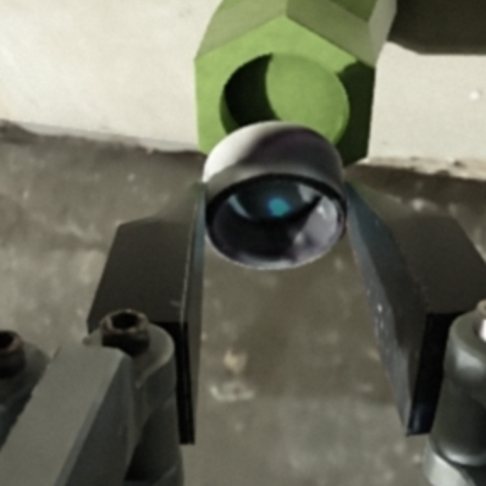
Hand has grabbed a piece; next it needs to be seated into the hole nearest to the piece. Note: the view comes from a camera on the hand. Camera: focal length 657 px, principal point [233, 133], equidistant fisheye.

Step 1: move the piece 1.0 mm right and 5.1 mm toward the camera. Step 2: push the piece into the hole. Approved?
Not yet. Swing the piece's rear end 8° left and 11° toward the camera, pivoting on its leading end. Then make that move, and slide it straight in.
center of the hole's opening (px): [283, 111]
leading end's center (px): [273, 171]
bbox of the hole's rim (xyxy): [219, 52, 348, 165]
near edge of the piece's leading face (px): [280, 119]
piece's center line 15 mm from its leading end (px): [277, 224]
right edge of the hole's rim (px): [348, 118]
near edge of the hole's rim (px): [289, 52]
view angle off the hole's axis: 29°
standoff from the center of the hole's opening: 17.6 mm
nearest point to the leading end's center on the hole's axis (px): [279, 152]
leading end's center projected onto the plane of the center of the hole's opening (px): [277, 130]
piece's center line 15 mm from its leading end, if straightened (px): [268, 214]
